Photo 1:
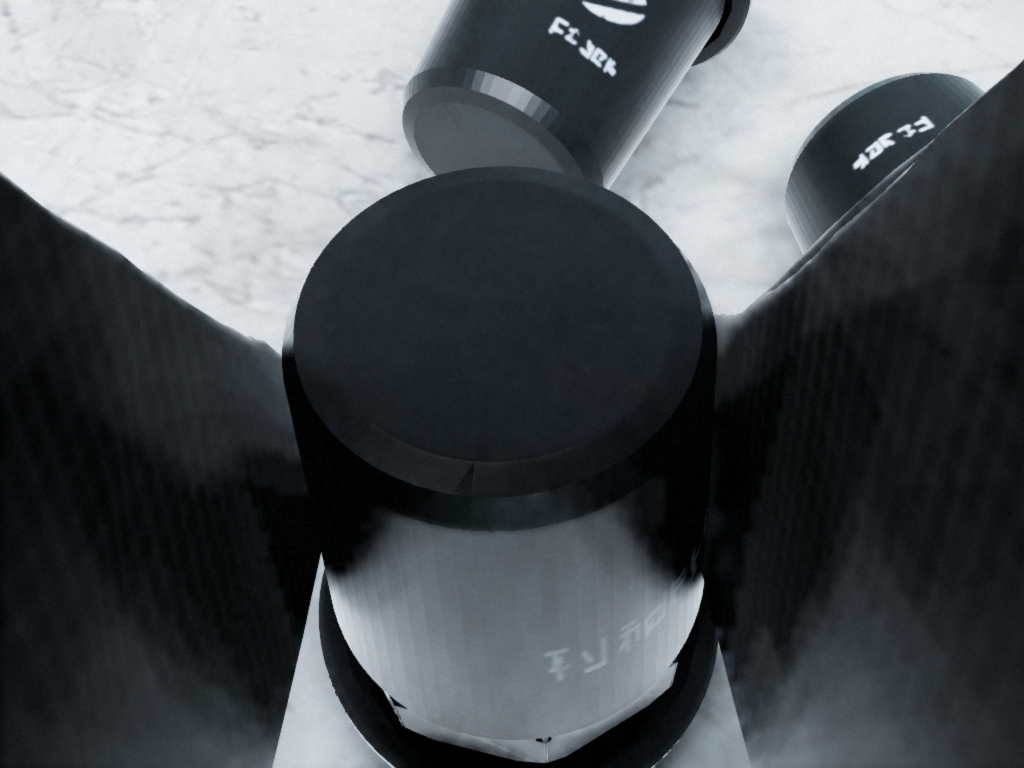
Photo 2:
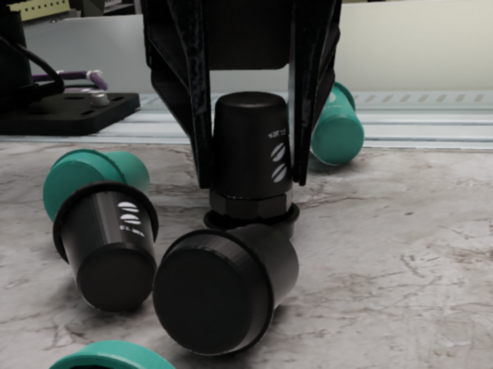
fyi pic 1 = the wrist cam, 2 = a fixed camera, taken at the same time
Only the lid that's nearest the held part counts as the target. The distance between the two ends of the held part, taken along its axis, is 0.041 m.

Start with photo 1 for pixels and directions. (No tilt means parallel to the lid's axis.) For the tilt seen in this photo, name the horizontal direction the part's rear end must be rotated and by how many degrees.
Right, 6°

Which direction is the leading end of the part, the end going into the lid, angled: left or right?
right
